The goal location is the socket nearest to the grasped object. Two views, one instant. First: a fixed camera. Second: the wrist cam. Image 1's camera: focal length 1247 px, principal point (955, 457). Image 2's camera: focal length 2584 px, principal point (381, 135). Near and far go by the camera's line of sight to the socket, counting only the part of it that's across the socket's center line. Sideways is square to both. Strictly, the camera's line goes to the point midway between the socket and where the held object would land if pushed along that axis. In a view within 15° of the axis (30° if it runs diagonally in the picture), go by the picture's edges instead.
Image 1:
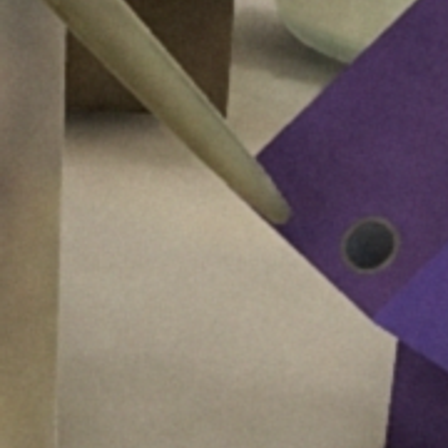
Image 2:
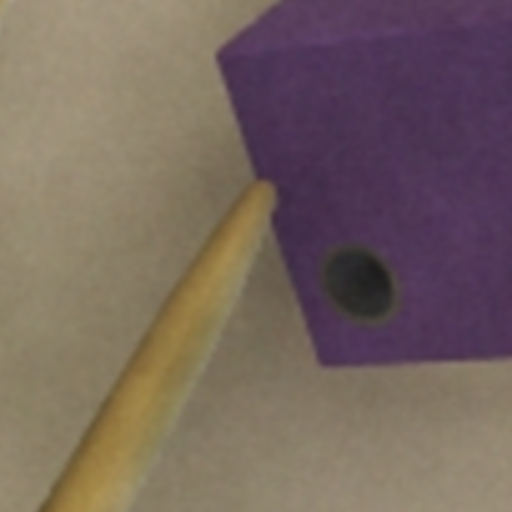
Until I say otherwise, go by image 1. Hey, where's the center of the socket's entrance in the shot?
(369, 245)
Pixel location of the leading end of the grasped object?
(281, 215)
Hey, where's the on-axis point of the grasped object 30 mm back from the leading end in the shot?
(138, 59)
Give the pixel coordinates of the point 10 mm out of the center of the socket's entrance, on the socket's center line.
(315, 204)
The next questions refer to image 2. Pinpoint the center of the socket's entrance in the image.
(359, 285)
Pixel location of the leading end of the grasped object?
(264, 190)
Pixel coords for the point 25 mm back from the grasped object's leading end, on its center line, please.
(138, 414)
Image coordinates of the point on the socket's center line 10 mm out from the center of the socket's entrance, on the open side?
(292, 354)
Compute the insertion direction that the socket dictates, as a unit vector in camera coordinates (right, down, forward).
[0.44, -0.42, 0.79]
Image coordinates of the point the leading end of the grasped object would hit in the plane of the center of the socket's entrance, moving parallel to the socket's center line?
(277, 178)
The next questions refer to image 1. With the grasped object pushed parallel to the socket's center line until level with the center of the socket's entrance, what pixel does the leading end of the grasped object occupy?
(292, 223)
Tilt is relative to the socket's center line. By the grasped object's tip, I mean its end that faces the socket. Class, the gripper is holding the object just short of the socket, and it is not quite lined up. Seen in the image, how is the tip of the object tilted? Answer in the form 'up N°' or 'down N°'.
down 7.1°
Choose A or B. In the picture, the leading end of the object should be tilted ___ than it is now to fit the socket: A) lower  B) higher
B
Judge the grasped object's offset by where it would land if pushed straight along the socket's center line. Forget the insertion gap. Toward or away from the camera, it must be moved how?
Toward the camera
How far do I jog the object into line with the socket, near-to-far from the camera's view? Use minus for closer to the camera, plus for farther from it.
-9.0 mm
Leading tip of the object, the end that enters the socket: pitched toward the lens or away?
Away
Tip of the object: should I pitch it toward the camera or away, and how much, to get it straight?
Toward, 9.5°
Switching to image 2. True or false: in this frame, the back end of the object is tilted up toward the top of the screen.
False
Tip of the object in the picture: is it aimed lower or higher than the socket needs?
higher
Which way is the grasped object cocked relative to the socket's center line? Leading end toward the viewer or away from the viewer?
Away
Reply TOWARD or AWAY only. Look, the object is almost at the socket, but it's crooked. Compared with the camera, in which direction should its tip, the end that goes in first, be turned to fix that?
TOWARD
